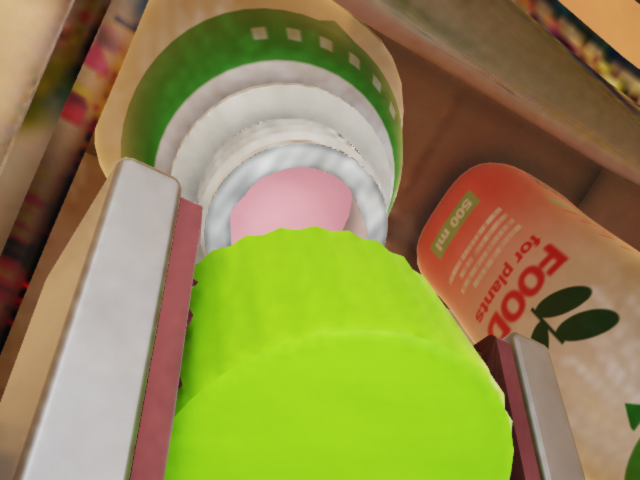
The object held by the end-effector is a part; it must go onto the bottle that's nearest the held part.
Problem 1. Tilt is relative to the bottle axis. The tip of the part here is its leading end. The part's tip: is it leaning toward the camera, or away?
toward
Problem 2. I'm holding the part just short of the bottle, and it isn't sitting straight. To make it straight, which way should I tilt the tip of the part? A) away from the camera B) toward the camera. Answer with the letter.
A
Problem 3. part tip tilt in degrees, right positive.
-2
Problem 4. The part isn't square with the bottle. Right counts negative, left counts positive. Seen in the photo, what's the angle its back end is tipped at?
-2°
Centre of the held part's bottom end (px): (292, 378)
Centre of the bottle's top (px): (297, 232)
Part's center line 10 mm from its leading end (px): (316, 446)
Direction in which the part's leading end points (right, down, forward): [-0.23, -0.41, 0.88]
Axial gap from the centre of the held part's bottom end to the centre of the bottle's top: 33 mm
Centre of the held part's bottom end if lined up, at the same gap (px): (351, 362)
